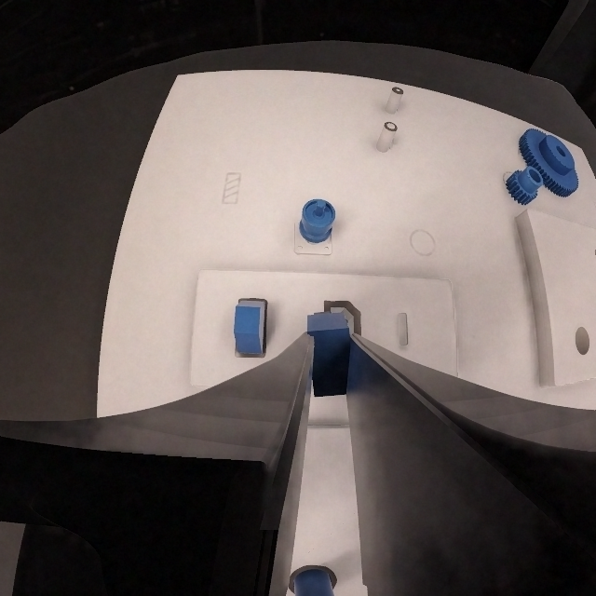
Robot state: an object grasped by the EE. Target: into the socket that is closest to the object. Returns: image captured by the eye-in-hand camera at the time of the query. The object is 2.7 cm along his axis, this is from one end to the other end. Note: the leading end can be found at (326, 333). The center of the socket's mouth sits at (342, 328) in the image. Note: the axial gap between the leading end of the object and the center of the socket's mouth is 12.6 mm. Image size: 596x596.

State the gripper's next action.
Swing the object's back end 5 deg right and 28 deg toward the top of the picture, pivoting on its leading end. Move the object 8.5 mm right and 3.7 mm toward the top of the picture. Then guide it straight in.
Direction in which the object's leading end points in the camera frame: [0.04, -0.22, 0.97]
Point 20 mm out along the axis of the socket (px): (353, 319)
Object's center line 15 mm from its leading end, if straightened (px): (333, 326)
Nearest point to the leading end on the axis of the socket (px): (348, 323)
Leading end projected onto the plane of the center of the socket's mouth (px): (322, 337)
